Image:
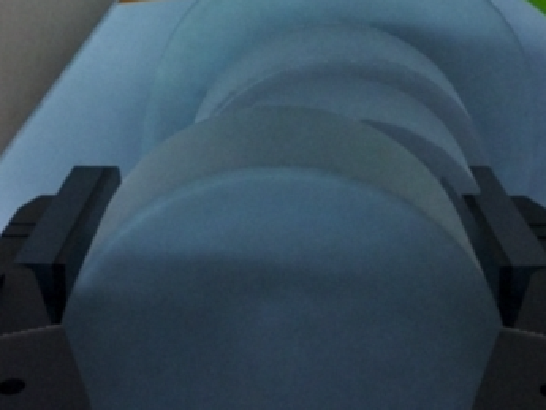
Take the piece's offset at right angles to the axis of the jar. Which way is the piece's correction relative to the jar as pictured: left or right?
Right

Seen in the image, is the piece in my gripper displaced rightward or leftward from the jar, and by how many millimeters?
Leftward, 9.5 mm

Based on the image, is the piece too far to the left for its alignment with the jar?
Yes

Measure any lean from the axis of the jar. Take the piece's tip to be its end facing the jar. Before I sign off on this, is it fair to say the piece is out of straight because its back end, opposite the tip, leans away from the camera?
No

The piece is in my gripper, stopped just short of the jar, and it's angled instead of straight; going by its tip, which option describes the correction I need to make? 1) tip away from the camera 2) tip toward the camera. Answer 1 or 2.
2
